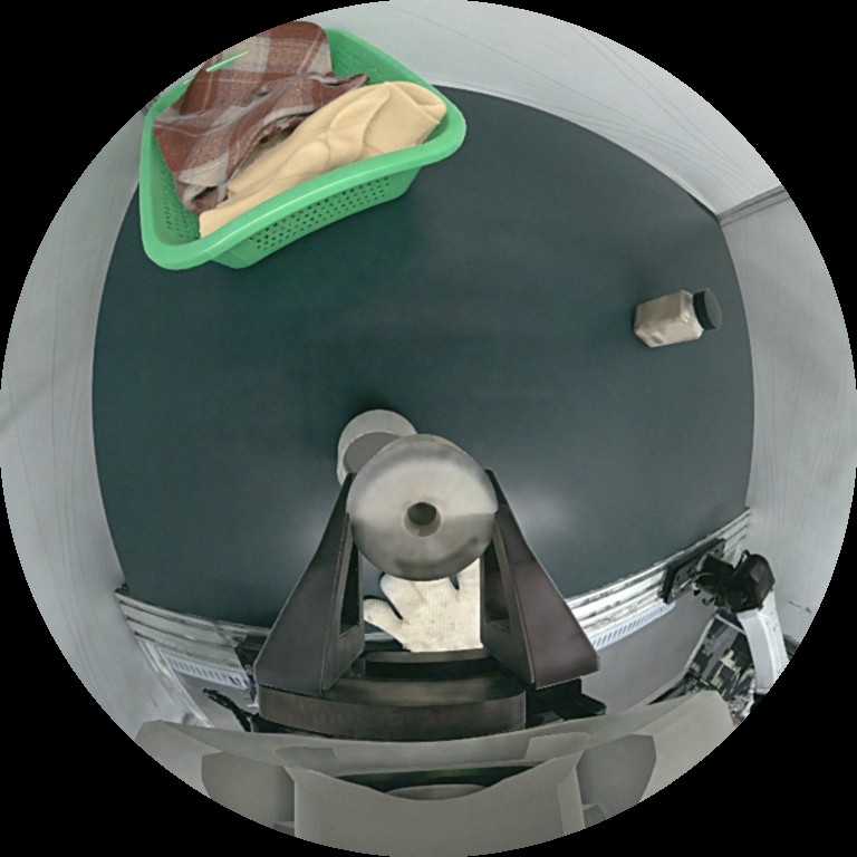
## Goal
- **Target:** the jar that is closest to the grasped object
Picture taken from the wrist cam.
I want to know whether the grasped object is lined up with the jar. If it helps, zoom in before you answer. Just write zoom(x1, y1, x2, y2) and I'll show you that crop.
zoom(330, 310, 610, 590)
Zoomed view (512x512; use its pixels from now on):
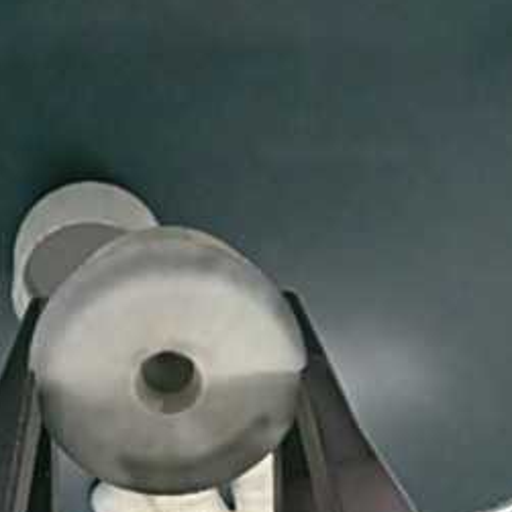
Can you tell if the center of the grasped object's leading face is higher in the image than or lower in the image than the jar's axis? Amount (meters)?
0.0015 m lower
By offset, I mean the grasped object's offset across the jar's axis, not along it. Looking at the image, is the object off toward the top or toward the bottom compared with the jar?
It's off toward the bottom of the image.
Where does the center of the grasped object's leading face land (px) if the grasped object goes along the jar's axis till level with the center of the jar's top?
(151,299)
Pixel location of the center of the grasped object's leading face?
(166,329)
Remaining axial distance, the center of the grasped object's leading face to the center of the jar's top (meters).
Unclear when looking along the axis: roughly 0.0190 to 0.0360 m. A look from the side would settle it.
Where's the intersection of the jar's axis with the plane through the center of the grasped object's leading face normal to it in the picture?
(89,325)
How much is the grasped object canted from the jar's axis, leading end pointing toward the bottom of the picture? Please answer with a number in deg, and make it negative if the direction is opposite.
0.7
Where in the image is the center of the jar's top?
(89,296)
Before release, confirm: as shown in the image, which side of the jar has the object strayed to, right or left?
Right
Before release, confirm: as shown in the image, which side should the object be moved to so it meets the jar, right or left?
Left
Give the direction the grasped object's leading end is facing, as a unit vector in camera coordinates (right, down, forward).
[-0.03, -0.06, 1.00]
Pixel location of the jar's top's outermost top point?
(88,217)
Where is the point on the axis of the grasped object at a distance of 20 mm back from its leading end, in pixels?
(167,355)
